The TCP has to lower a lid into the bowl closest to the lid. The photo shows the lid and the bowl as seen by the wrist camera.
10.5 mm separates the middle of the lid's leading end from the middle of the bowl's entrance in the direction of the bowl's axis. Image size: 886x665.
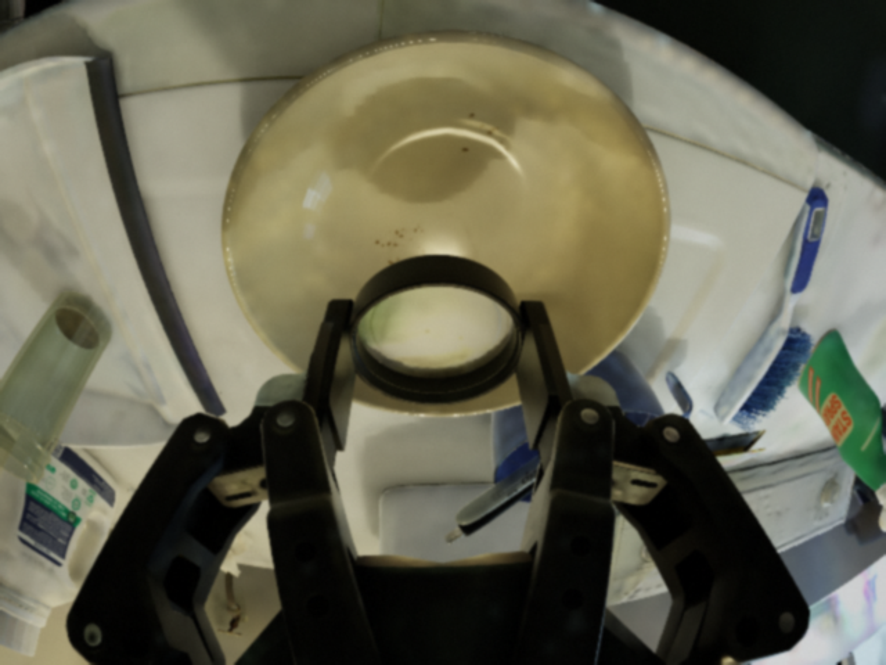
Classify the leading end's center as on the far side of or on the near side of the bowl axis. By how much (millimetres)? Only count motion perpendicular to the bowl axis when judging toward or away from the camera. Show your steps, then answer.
Leading end at (435,322), bowl at (451,279)
Gap along the axis ≈ 10.5 mm
Pushed straight in, it lands at (434,300)
Its miss has a component of 19.3 px to the far side
Scale that way ≈ 2.56 px/mm
Offset = 19.3 / 2.56 = 7.5 mm
Answer: 7.5 mm to the far side
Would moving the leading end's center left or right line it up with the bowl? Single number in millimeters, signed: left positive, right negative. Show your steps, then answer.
Leading end at (435,322), bowl at (451,279)
Gap along the axis ≈ 10.5 mm
Pushed straight in, it lands at (434,300)
Its miss has a component of 18.6 px left
Scale that way ≈ 3.23 px/mm
Offset = 18.6 / 3.23 = 5.8 mm
Answer: -5.8
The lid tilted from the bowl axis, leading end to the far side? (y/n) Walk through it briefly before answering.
If it were straight, the lid would be seen about 42° from end-on
It's seen about 44° from end-on
Its rear end leans 44 - 42 = 2° to the far side, so its leading end points to the near side
Answer: No
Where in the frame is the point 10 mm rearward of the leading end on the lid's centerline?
(436,347)
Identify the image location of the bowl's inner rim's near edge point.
(437,41)
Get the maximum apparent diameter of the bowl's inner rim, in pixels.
433
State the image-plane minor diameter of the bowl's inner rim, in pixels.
368
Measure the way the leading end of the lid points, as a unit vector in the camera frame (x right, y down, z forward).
[-0.04, -0.71, 0.71]
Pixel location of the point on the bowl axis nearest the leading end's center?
(454,301)
